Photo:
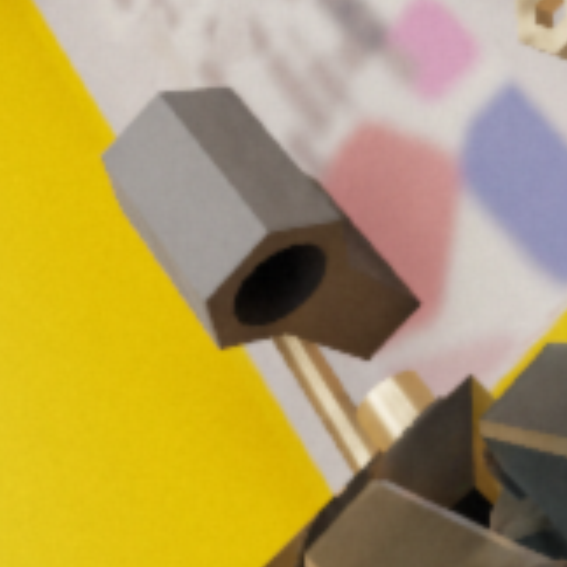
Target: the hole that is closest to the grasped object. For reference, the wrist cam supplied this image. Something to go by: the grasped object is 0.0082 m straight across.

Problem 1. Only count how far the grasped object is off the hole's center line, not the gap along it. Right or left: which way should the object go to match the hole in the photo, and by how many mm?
Left, 1.8 mm

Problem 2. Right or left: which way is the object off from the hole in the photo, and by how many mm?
Right, 1.8 mm

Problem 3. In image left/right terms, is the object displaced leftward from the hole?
No

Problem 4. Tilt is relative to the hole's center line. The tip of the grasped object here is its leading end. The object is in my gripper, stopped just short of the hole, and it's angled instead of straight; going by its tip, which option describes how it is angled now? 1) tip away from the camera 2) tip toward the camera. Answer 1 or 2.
2

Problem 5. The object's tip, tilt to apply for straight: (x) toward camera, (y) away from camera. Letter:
y

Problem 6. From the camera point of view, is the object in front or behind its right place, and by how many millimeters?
Behind, 8.0 mm

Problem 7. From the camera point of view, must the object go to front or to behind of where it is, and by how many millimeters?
To front, 8.0 mm
